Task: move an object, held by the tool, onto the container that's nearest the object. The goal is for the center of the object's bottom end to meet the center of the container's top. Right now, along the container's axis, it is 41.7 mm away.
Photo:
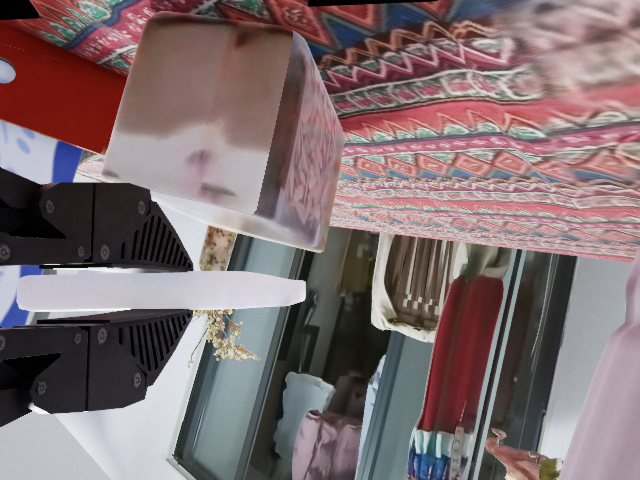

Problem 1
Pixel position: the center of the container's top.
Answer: [231, 222]
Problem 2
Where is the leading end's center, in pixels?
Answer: [185, 276]
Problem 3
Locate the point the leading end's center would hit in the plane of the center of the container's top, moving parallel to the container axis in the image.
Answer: [203, 213]
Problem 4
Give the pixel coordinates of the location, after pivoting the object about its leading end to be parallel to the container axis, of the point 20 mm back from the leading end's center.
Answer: [176, 306]
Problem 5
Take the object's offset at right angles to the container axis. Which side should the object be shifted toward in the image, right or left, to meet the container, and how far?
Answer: Right, 19.1 mm
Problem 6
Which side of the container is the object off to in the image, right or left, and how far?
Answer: Left, 19.1 mm
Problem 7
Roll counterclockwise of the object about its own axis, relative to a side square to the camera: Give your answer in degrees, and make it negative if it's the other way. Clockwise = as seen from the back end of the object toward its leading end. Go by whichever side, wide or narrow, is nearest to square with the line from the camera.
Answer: 25
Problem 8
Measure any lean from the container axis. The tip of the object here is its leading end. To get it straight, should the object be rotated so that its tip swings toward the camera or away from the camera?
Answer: Toward the camera
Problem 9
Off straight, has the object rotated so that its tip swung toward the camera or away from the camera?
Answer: Away from the camera
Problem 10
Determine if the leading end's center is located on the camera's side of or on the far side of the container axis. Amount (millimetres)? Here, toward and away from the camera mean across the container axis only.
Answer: Unclear from this view: probably between 14.0 mm to the camera's side and 16.0 mm to the far side. I'd look again from closer, or from another side.
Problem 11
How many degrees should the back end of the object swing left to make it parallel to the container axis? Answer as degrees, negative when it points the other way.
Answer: 15
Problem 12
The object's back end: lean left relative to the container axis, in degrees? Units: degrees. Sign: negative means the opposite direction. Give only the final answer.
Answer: -15
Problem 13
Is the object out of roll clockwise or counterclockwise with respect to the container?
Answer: Clockwise
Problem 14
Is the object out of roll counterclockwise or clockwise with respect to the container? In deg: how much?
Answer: Clockwise, 4°
